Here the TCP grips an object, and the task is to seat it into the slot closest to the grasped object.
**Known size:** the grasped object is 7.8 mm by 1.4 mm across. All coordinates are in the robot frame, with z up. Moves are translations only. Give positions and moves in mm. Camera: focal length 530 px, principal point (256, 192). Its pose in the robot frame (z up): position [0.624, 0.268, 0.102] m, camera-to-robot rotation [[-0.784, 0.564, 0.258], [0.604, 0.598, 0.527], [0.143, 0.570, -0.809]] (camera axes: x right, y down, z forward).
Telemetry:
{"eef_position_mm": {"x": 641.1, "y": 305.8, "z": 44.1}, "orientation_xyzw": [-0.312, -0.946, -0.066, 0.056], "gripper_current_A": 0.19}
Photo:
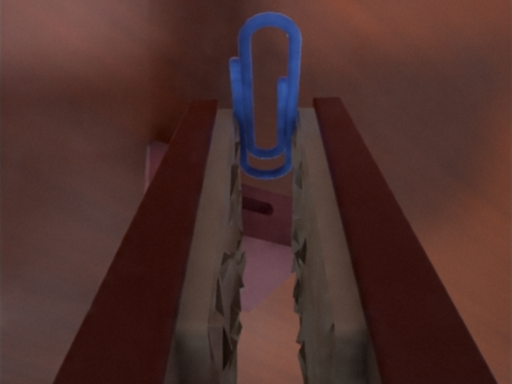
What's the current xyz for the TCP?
{"x": 641.1, "y": 305.8, "z": 44.1}

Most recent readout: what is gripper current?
0.19 A
